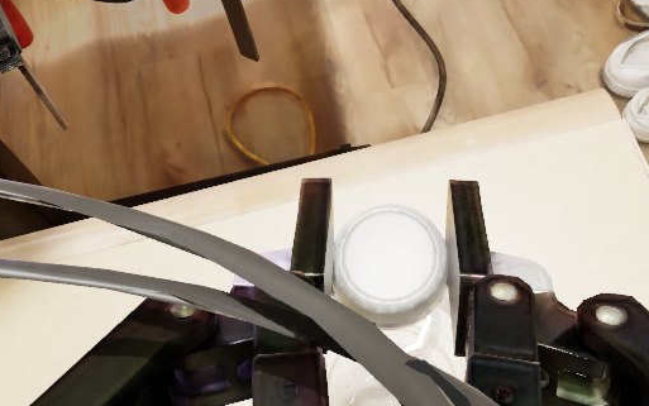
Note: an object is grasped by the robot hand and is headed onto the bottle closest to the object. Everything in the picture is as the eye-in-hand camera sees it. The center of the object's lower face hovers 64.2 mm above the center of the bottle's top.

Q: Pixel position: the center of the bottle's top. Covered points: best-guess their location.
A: [390, 316]
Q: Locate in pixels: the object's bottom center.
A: [388, 268]
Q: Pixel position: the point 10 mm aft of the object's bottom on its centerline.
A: [388, 257]
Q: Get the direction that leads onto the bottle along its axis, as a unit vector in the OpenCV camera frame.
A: [0.05, 0.47, 0.88]
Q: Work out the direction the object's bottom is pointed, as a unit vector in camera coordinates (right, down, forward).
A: [0.03, 0.45, 0.89]
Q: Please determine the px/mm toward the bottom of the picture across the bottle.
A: 3.2
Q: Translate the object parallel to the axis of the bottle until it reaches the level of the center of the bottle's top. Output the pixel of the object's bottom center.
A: [389, 329]
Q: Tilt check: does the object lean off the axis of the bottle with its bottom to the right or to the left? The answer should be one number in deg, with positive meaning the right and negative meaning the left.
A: -0.9
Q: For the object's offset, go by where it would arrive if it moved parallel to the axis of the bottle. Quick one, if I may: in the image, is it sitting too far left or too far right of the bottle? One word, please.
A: left
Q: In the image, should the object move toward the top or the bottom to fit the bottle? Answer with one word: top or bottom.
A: top
